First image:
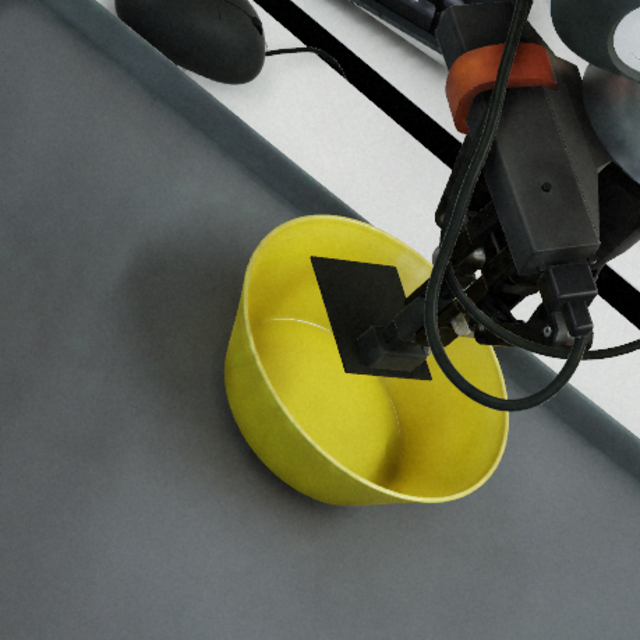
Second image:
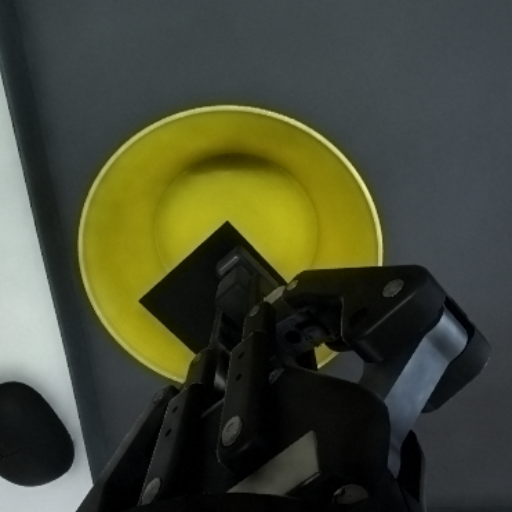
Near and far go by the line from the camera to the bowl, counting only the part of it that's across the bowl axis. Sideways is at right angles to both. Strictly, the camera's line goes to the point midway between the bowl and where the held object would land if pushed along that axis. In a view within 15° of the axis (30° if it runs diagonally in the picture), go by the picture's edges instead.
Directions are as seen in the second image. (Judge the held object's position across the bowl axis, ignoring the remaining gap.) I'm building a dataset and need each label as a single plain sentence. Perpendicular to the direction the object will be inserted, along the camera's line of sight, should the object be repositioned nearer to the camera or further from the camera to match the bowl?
It should be repositioned nearer to the camera.

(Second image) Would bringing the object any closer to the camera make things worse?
No

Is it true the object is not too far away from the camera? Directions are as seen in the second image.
No

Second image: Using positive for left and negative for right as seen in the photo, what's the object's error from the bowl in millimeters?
+2 mm

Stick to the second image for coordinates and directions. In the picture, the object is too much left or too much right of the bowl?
Too much left

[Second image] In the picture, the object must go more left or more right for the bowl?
More right
